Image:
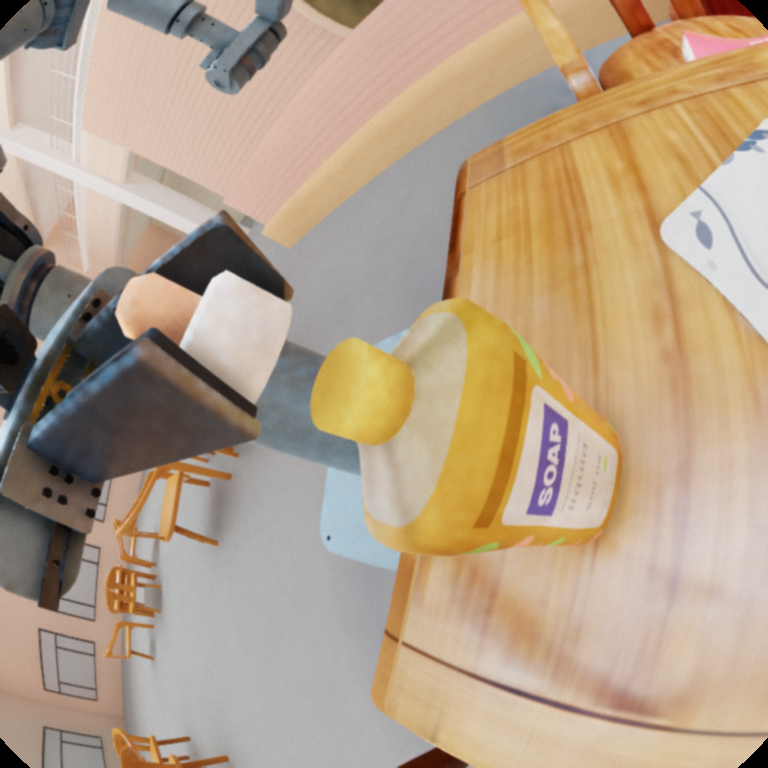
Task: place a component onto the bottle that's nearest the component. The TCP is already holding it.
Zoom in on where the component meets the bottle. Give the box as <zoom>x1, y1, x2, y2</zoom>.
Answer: <zoom>90, 210, 530, 650</zoom>
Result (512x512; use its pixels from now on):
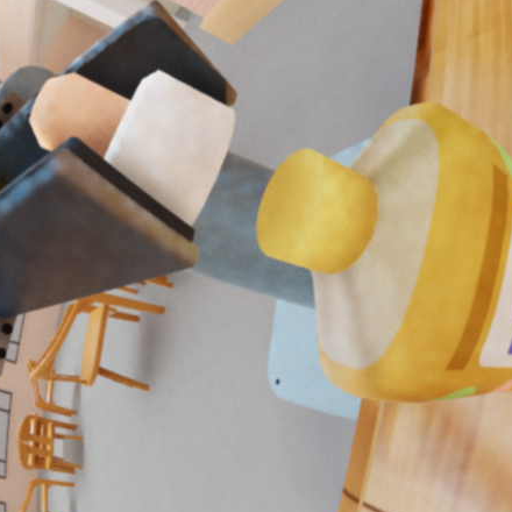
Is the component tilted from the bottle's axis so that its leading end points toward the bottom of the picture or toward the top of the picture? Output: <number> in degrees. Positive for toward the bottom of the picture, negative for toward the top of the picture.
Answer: 2
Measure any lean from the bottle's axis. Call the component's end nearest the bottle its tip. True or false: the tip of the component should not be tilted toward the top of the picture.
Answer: False
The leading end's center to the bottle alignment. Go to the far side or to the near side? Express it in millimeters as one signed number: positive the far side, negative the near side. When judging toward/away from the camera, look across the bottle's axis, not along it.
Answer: -5
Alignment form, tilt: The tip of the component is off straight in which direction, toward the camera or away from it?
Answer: The tip is off straight by 5° toward the camera.
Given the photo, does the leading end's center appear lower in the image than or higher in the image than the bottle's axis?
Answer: Lower
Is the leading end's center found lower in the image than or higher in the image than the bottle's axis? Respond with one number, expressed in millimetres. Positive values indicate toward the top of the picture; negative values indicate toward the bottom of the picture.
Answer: -2
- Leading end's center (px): [197, 176]
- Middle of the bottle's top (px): [287, 201]
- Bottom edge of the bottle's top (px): [265, 255]
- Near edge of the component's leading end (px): [214, 183]
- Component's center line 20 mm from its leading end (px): [110, 135]
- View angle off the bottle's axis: 61°
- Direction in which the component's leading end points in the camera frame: [0.76, 0.38, 0.52]
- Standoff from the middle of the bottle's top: 19 mm
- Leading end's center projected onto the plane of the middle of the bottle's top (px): [273, 207]
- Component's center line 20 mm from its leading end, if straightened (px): [108, 139]
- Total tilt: 5°
